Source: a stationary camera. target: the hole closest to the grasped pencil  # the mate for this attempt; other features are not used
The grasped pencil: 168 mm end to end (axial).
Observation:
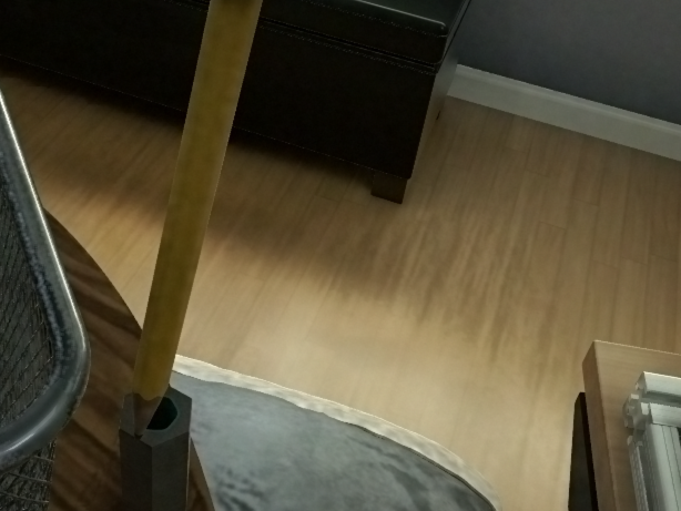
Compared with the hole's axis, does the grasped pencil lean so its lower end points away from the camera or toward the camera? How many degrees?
toward, 5°

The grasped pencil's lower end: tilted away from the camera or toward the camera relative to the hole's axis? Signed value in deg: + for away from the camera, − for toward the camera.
-5

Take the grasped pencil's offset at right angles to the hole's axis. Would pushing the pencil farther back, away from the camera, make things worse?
No

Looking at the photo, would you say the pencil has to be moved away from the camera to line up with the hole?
Yes

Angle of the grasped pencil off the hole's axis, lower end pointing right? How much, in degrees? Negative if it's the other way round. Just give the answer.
-9

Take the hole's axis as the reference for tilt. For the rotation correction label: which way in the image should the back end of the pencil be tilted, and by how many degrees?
Left, 9°

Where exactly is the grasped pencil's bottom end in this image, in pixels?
(137, 439)

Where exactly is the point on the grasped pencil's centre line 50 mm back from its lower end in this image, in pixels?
(176, 266)

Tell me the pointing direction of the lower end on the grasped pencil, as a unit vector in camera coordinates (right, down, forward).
[-0.25, 0.79, 0.56]

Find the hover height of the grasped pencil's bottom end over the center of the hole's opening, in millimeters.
1.1 mm

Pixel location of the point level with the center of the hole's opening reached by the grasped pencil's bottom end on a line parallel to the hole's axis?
(137, 442)

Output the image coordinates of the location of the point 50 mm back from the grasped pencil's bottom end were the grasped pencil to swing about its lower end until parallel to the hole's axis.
(132, 282)

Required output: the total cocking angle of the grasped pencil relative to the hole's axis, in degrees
10°
